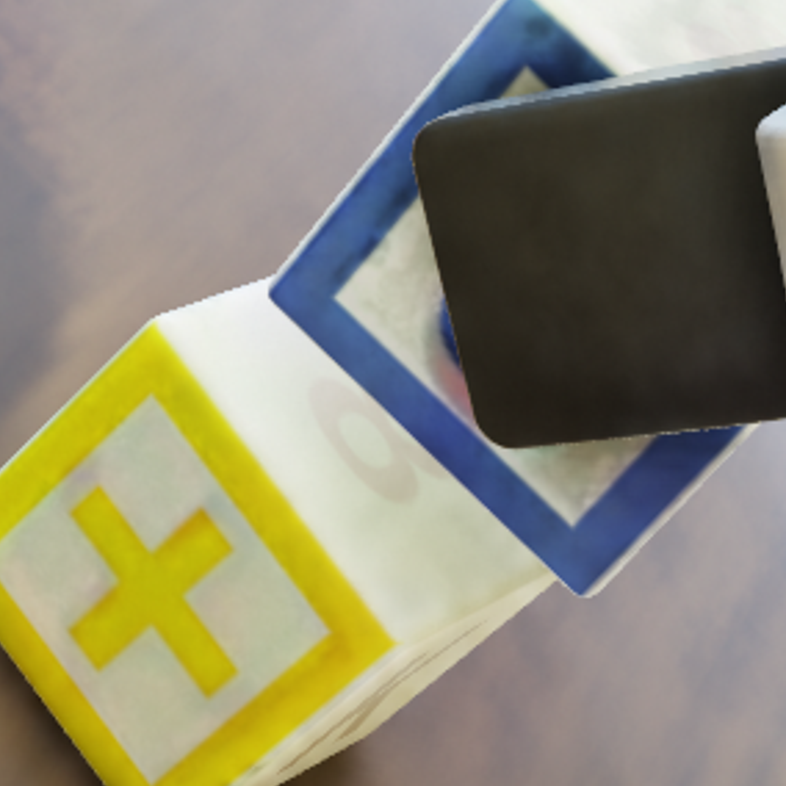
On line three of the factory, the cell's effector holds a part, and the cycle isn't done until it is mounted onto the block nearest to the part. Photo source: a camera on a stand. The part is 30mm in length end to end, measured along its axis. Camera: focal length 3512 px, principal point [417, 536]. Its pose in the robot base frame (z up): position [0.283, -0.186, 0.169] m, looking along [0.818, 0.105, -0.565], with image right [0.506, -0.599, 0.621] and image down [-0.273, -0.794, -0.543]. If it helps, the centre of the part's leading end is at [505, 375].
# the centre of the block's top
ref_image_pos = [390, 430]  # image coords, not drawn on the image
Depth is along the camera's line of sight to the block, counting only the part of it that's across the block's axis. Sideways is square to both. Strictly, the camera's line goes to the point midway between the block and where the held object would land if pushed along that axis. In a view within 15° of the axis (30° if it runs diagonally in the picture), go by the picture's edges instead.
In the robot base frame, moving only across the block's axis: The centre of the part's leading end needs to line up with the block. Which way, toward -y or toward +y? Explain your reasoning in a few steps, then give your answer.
Move toward the bottom of the picture ≈ -2.5 mm, along [0.15, -0.99, 0.00]
Move away from the viewer ≈ 0.3 mm, along [0.99, 0.15, 0.00]
y: -2.5 × -0.99 + 0.3 × 0.15 = 2.5 mm
Final answer: +y

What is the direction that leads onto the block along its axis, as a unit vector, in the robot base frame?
[0.00, 0.00, -1.00]

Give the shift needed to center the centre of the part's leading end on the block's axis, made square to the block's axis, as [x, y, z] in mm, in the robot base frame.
[-0.1, 2.5, 0.0]

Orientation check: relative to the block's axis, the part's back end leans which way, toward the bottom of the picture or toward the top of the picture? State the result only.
up

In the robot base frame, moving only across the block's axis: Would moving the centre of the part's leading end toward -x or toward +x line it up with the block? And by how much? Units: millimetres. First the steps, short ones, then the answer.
Move toward the bottom of the picture ≈ -2.5 mm, along [0.15, -0.99, 0.00]
Move away from the viewer ≈ 0.3 mm, along [0.99, 0.15, 0.00]
x: -2.5 × 0.15 + 0.3 × 0.99 = -0.1 mm
Final answer: 0.1 mm -x

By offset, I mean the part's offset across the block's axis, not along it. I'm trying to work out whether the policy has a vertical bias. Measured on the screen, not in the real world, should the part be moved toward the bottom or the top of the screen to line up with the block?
Top

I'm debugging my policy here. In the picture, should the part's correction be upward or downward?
Upward

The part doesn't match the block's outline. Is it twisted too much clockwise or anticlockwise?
anticlockwise

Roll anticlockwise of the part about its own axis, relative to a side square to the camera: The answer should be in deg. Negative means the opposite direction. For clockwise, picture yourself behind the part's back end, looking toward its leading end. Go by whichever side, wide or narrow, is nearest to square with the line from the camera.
-4

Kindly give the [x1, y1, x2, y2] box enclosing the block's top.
[152, 227, 609, 655]

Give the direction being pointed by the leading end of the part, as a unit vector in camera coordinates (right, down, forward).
[-0.56, 0.61, 0.56]

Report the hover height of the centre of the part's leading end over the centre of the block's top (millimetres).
10.4

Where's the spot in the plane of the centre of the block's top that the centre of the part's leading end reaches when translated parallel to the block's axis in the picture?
[412, 457]

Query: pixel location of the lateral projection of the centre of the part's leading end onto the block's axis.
[482, 346]
